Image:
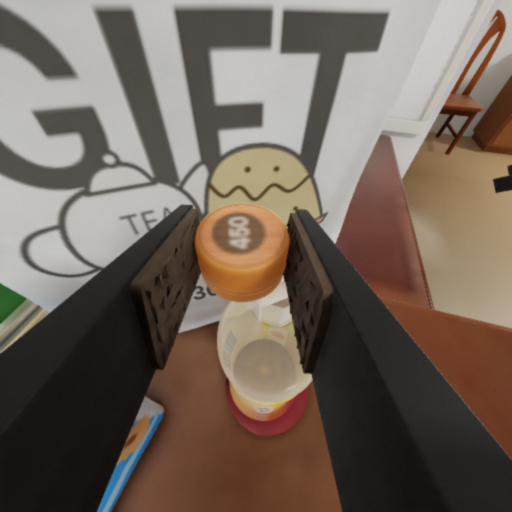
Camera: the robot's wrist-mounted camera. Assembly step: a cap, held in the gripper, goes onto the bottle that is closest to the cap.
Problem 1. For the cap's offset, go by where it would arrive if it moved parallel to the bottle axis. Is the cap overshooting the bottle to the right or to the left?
left
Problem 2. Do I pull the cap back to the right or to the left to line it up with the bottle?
right
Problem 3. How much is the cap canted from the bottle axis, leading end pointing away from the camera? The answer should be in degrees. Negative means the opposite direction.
4
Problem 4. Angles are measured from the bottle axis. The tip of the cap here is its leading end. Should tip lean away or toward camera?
toward
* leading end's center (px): (243, 264)
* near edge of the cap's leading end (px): (238, 302)
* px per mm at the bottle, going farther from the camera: 2.0
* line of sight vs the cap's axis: 34°
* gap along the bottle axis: 11 mm
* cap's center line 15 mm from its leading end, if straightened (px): (241, 237)
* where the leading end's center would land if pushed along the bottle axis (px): (243, 281)
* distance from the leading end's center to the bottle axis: 15 mm
